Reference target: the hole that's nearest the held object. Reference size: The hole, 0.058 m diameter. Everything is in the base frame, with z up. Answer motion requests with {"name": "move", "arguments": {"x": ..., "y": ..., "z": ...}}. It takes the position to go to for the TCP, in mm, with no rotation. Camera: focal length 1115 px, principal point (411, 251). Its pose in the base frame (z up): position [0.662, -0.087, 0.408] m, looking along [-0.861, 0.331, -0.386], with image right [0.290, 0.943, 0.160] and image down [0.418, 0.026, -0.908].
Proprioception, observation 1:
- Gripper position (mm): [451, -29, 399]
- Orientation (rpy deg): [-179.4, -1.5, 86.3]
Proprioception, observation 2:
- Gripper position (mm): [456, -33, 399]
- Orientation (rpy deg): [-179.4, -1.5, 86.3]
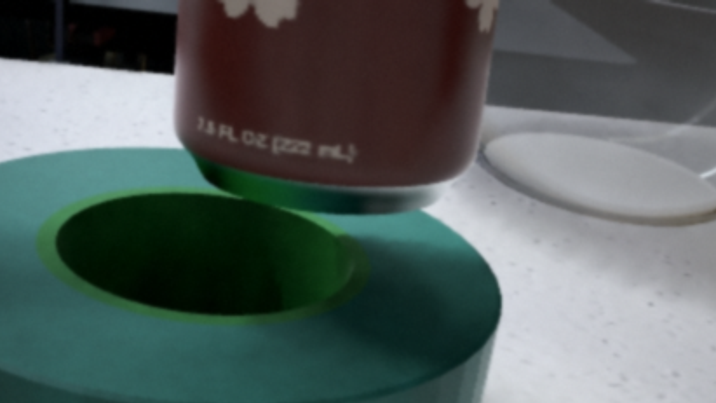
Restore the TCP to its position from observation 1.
{"name": "move", "arguments": {"x": 451, "y": -29, "z": 399}}

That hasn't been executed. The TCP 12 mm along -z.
{"name": "move", "arguments": {"x": 456, "y": -33, "z": 387}}

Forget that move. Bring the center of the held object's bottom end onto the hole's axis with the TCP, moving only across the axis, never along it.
{"name": "move", "arguments": {"x": 447, "y": -52, "z": 399}}

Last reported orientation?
[-179.4, -1.5, 86.3]
